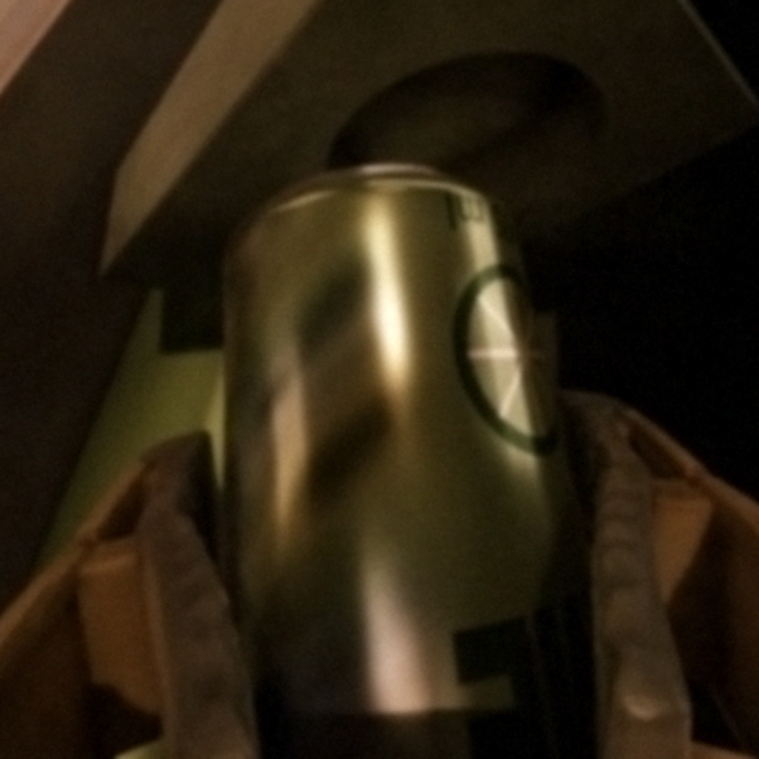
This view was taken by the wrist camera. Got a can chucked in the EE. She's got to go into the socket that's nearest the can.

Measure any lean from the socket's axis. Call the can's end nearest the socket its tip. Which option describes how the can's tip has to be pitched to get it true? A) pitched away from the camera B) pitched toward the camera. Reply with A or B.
A
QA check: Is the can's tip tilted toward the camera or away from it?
The tip is tilted 9° toward the camera.
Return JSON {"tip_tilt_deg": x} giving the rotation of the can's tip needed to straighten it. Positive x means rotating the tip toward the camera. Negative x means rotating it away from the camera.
{"tip_tilt_deg": -9}
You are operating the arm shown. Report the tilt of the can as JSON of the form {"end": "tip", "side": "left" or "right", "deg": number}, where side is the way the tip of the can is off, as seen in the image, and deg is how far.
{"end": "tip", "side": "right", "deg": 2}
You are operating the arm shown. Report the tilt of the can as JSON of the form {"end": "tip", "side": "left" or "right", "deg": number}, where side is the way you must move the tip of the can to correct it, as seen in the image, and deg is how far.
{"end": "tip", "side": "left", "deg": 2}
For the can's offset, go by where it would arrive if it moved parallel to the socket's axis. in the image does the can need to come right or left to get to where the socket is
right
